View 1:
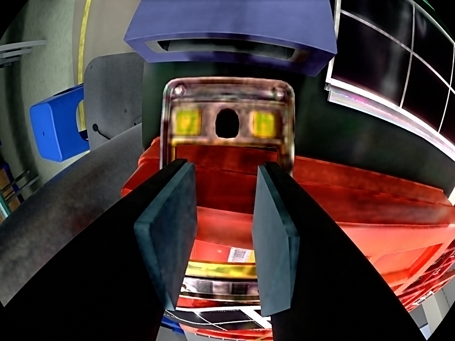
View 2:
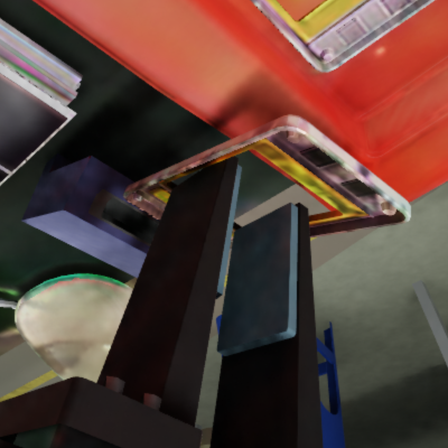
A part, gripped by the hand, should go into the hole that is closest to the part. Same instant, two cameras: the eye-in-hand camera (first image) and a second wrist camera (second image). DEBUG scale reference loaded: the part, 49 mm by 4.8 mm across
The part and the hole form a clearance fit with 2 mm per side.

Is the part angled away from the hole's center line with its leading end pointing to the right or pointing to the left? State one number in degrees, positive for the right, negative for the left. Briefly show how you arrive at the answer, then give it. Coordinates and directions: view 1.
Leading end at (228, 78)
50 mm back along its center line: (224, 211)
If it were straight, that would be at (210, 210)
The difference has a component of 13.9 px to the right
At about 2.66 px/mm, that's 13.9 / 2.66 = 5.2 mm
Its tail end leans asin(5.2 / 50) = 6° that way, so its leading end points to the left
Answer: -6

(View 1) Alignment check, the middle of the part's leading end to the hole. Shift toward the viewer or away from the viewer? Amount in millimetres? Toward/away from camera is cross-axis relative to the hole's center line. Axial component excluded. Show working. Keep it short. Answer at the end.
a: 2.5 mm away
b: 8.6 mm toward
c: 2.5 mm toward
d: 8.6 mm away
View 1: leading end at (228, 78), hole at (223, 45)
View 2: leading end at (169, 220), hole at (155, 234)
Let g be the gap along the axis, d the offset away from view 1's camera, and s the offset to the right in view 1
s ≈ 4.2 mm
In view 1 it looks 12.4 mm out along the axis: 0.84 g + 0.55 d - 0.02 s = 12.4
In view 2 it looks -4.6 mm across the axis (down is positive): -0.79 d - 0.62 s = -4.6
Solving: g = 13.2 mm, d = 2.5 mm
Answer: c

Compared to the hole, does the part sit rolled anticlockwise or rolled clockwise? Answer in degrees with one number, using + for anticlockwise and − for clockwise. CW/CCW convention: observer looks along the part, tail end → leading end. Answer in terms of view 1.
-3

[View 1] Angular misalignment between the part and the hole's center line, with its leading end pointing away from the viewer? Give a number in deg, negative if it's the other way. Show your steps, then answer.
If it were straight, the part would be seen about 67° from end-on
It's seen about 67° from end-on
Its tail end leans 67 - 67 = 0°
Answer: 0

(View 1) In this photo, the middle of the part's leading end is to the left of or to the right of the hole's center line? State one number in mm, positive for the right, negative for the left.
4.2

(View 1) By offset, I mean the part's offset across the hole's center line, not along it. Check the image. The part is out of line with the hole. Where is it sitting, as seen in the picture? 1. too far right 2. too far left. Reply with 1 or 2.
1
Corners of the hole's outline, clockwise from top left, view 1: (156, 41), (295, 49), (289, 60), (164, 51)
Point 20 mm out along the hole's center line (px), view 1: (215, 91)
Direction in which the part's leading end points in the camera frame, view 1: [0.03, -0.99, -0.10]
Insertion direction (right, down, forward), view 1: [0.14, -0.99, -0.10]
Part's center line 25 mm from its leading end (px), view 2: (204, 210)
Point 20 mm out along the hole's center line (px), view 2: (183, 230)
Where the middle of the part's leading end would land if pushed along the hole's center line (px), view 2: (151, 223)
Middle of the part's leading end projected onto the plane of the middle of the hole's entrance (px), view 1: (233, 50)

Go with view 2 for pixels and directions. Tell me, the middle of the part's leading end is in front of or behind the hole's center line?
In front

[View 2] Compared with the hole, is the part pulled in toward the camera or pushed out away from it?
Pulled in
